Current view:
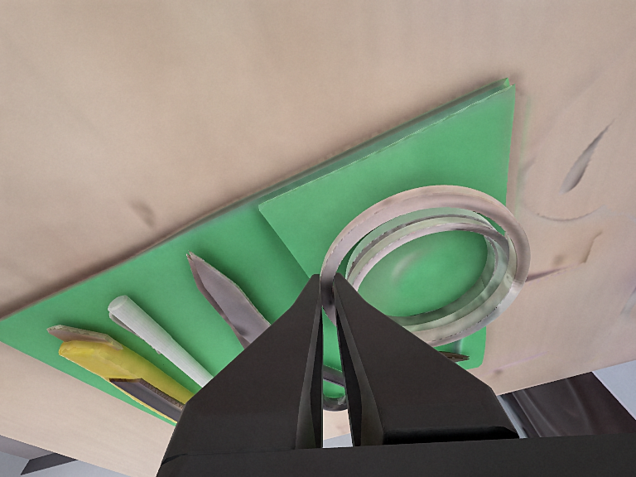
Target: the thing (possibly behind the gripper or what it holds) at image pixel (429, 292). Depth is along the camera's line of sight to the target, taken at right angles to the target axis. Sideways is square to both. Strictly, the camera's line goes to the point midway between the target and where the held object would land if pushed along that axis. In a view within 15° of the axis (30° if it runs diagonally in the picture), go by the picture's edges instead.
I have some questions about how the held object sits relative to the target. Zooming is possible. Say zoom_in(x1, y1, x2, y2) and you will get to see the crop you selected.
zoom_in(266, 60, 636, 430)
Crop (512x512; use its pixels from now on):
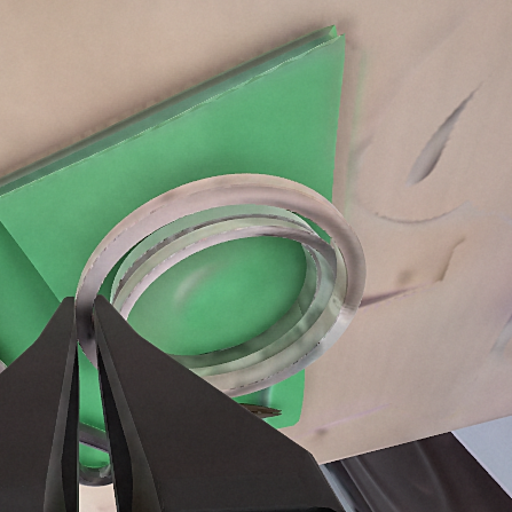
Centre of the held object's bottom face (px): (212, 302)
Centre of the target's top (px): (226, 322)
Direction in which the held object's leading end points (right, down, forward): [-0.04, -0.55, 0.83]
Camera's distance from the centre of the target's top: 15.3 cm
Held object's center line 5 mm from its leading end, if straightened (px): (218, 314)
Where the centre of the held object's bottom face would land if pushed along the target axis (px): (201, 283)

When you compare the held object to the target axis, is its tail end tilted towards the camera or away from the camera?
Towards

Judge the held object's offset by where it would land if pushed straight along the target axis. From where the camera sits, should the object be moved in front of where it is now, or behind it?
behind

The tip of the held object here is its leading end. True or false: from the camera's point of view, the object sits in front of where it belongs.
True
